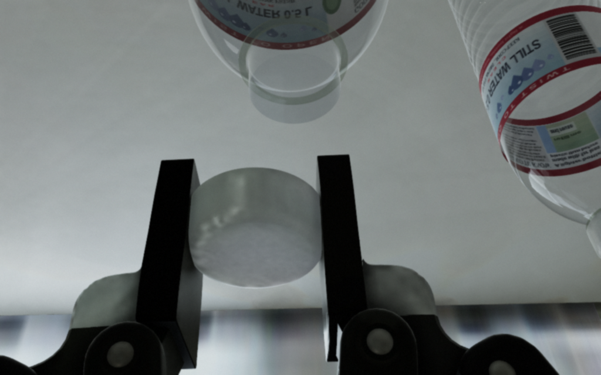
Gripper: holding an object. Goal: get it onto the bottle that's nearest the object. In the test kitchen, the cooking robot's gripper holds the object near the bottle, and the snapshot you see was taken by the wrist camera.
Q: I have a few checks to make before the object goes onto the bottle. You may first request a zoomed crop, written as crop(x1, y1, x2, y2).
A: crop(40, 0, 410, 370)
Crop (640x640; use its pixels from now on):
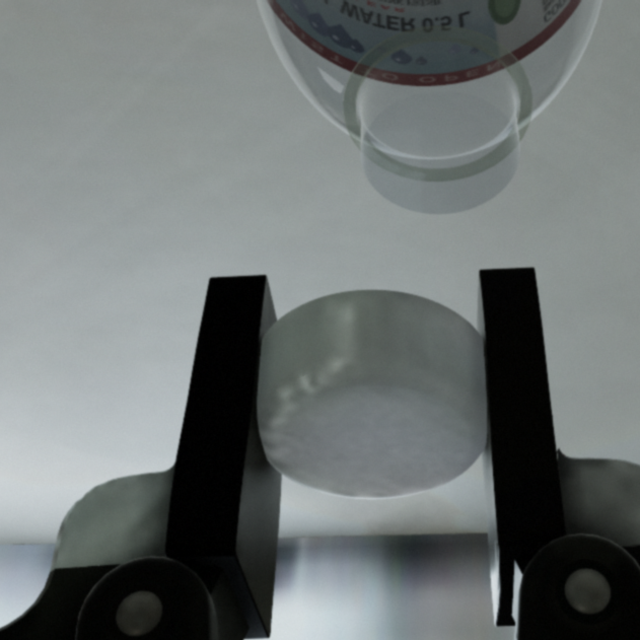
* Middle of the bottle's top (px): x=440, y=156
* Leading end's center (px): x=373, y=364
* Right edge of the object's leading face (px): x=488, y=362
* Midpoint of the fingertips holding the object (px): x=374, y=317
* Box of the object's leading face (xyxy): [256, 286, 487, 429]
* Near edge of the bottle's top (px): x=441, y=90
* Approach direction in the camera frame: [-0.04, -0.77, 0.64]
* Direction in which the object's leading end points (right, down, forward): [-0.04, -0.76, 0.65]
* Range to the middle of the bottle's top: 13.9 cm
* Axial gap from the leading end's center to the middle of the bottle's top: 32 mm
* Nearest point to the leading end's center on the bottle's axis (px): x=450, y=334
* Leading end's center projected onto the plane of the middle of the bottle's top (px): x=375, y=187

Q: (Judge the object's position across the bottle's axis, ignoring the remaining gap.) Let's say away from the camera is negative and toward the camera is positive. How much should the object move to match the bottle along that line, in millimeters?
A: +6 mm

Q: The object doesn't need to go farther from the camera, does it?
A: No, it doesn't.

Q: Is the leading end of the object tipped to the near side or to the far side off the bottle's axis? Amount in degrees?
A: Far side, 0.7°

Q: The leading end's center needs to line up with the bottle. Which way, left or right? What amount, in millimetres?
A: Right, 9 mm

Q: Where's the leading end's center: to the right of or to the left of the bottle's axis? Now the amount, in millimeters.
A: Left, 9 mm
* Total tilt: 0.7°
